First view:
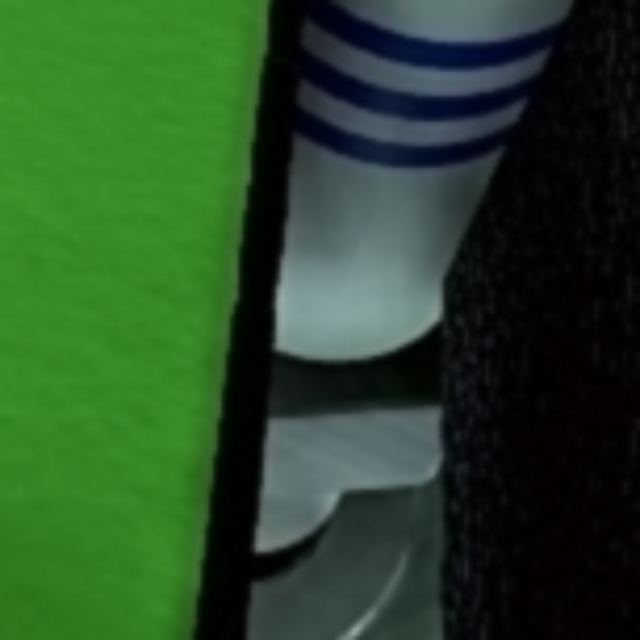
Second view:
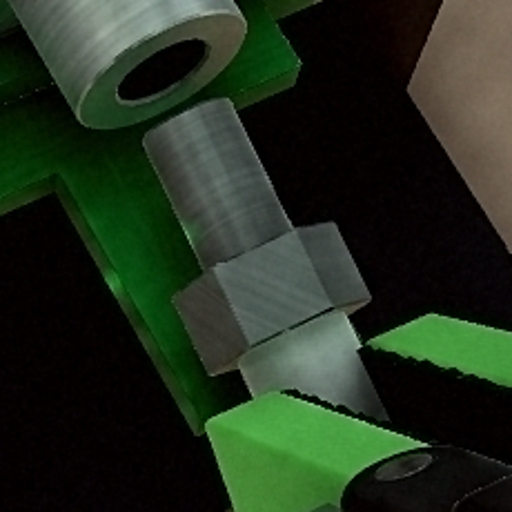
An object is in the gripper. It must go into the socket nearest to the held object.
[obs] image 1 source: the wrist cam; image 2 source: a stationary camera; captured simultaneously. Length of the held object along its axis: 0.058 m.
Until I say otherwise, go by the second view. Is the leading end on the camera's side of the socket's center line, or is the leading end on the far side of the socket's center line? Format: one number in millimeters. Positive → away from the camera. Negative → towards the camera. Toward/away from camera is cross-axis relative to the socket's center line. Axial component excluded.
0.1

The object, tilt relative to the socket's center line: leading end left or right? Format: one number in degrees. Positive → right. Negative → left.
5

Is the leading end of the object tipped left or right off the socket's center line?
right

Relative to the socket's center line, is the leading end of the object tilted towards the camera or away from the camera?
towards

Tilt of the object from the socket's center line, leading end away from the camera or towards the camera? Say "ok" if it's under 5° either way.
towards

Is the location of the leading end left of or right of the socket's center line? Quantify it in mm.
left, 0.5 mm
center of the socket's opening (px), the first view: (228, 482)
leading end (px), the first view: (246, 456)
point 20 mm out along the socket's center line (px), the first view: (259, 389)
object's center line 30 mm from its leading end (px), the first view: (346, 157)
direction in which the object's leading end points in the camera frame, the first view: [-0.19, 0.55, 0.82]
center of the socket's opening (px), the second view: (162, 71)
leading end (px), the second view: (184, 118)
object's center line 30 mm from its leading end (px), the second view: (312, 383)
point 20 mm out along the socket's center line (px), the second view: (258, 232)
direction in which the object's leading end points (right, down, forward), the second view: [-0.42, -0.89, 0.15]
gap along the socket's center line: 5.6 mm
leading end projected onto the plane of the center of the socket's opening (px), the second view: (158, 74)
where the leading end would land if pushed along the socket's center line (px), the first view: (238, 479)

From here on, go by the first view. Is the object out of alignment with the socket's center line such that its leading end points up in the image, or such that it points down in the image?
down

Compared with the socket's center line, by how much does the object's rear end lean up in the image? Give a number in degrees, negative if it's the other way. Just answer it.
10
